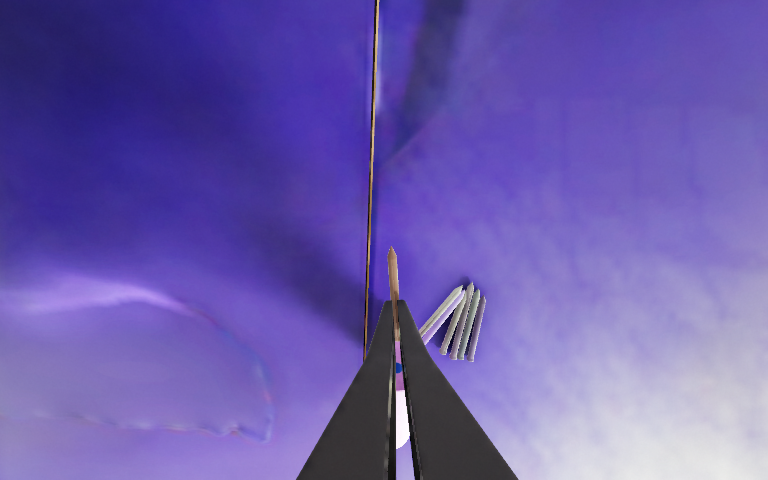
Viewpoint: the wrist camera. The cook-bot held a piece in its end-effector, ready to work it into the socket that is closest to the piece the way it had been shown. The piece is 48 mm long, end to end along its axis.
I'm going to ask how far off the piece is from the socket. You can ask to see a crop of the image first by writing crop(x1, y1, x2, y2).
crop(340, 280, 470, 410)
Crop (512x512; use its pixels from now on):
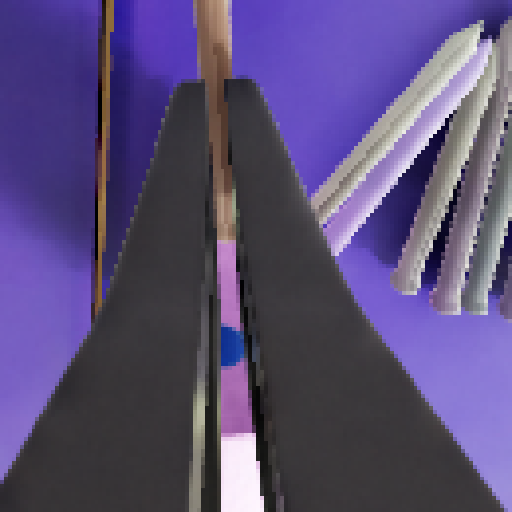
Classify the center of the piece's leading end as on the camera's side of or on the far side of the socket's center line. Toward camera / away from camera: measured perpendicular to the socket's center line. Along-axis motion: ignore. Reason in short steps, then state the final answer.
Leading end at (227,229), socket at (220,345)
Gap along the axis ≈ 15.8 mm
Pushed straight in, it lands at (215,324)
Its miss has a component of 19.3 px away from the camera
Scale that way ≈ 6.74 px/mm
Offset = 19.3 / 6.74 = 2.9 mm
Answer: far side
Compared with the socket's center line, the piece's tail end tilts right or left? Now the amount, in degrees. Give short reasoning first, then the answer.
Leading end at (227,229)
30 mm back along its center line: (211,16)
If it were straight, that would be at (253,17)
The difference has a component of 41.4 px left
At about 9.34 px/mm, that's 41.4 / 9.34 = 4.4 mm
Its tail end leans asin(4.4 / 30) = 8° that way, so its leading end points right
Answer: 8° left
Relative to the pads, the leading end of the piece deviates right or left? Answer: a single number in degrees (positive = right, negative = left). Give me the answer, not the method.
0
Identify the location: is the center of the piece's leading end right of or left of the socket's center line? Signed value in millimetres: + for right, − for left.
-1.0
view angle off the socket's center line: 40°
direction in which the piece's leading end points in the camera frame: [0.08, 0.91, 0.40]
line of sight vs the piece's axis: 46°
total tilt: 9°
